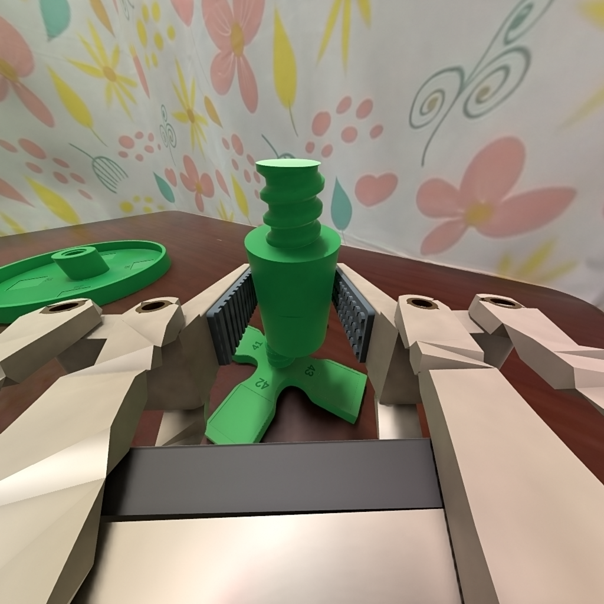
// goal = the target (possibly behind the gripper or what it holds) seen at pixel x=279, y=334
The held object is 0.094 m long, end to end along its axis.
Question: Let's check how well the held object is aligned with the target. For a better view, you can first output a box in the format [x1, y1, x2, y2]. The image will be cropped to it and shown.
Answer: [200, 220, 390, 410]
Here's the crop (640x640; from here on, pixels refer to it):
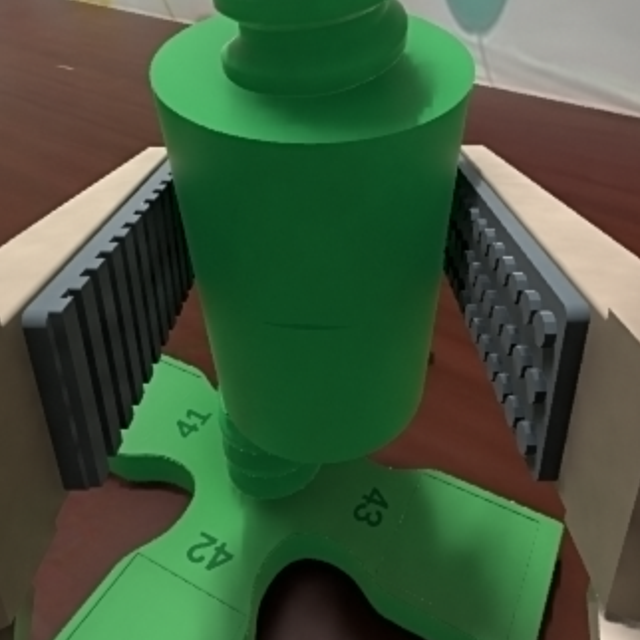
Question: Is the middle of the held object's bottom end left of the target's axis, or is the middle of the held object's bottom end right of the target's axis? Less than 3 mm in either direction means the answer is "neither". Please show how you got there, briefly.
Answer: Bottom at (322, 371), target at (267, 386)
Gap along the axis ≈ 7.1 mm
Pushed straight on, it lands at (323, 394)
Its miss has a component of 55.0 px right
Scale that way ≈ 4.64 px/mm
Offset = 55.0 / 4.64 = 11.9 mm
Answer: right
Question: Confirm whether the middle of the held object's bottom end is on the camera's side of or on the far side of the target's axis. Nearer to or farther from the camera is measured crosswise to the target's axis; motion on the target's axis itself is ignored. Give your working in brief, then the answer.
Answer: Bottom at (322, 371), target at (267, 386)
Gap along the axis ≈ 7.1 mm
Pushed straight on, it lands at (323, 394)
Its miss has a component of 12.0 px towards the camera
Scale that way ≈ 3.48 px/mm
Offset = 12.0 / 3.48 = 3.4 mm
Answer: camera's side
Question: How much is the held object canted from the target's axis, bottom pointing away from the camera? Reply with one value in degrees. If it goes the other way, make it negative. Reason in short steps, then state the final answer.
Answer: Bottom at (322, 371)
50 mm back along its center line: (316, 168)
If it were straight, that would be at (318, 150)
The difference has a component of 16.3 px towards the camera
At about 2.94 px/mm, that's 16.3 / 2.94 = 5.5 mm
Its back end leans asin(5.5 / 50) = 6° that way, so its bottom points away from the camera
Answer: 6
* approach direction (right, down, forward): [-0.01, 0.80, 0.61]
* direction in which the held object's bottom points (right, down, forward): [-0.01, 0.72, 0.69]
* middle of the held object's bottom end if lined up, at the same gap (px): (265, 363)
